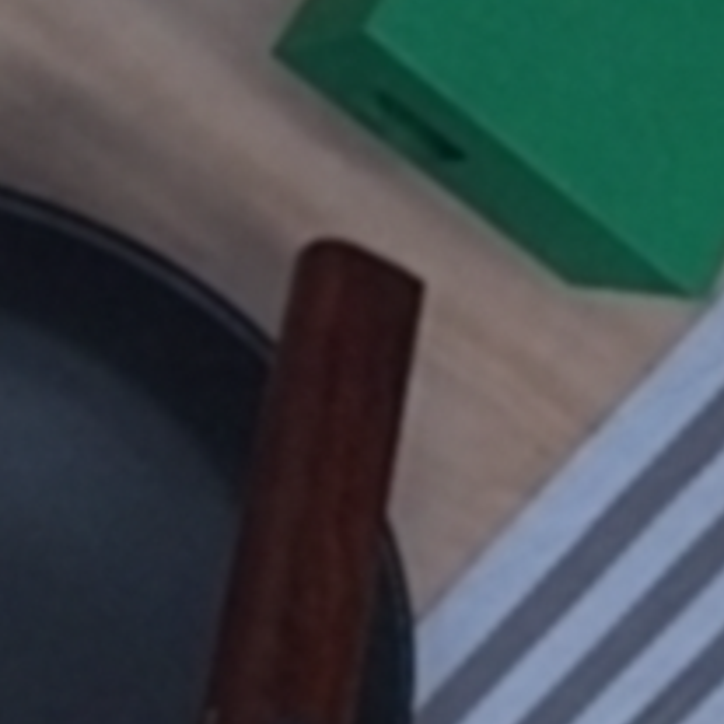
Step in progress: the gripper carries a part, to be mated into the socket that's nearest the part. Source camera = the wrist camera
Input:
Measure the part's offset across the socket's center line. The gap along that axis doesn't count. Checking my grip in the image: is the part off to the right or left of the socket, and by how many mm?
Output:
Right, 4 mm
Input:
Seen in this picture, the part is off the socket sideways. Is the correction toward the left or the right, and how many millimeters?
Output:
Toward the left, 4 mm
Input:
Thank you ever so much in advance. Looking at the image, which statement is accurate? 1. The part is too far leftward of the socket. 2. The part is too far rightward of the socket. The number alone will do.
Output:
2
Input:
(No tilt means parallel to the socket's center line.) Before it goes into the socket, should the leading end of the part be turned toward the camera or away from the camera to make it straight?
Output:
toward
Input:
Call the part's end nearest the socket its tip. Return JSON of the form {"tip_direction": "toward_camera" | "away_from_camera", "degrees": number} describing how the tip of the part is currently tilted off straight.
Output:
{"tip_direction": "away_from_camera", "degrees": 24}
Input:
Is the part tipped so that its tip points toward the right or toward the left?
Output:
Its tip points toward the left.
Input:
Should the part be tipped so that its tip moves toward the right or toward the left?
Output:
Its tip should move toward the right.
